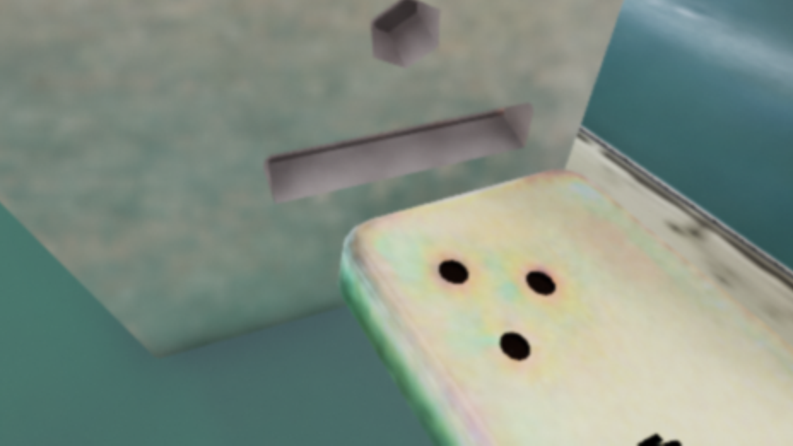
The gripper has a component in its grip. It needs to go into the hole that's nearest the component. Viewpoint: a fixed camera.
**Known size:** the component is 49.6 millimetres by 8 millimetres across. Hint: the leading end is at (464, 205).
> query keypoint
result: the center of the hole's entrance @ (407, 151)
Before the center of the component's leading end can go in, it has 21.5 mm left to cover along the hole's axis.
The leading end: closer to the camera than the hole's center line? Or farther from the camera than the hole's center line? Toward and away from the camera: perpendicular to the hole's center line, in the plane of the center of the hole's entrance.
closer
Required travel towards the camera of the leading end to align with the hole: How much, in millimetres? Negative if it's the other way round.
-5.6
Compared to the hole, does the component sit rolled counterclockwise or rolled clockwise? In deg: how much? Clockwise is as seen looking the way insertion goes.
clockwise, 15°
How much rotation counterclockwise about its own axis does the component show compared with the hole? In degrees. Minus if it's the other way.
-15
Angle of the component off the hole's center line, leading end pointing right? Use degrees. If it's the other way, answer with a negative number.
-15
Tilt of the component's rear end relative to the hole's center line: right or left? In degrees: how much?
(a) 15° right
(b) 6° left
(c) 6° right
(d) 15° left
a
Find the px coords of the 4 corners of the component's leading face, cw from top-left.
(343, 221), (564, 161), (547, 194), (336, 260)
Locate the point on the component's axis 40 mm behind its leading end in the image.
(665, 419)
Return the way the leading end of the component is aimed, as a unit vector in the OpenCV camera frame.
[-0.55, -0.63, 0.55]
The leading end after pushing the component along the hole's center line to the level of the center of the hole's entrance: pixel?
(423, 121)
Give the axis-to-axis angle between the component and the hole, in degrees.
15°
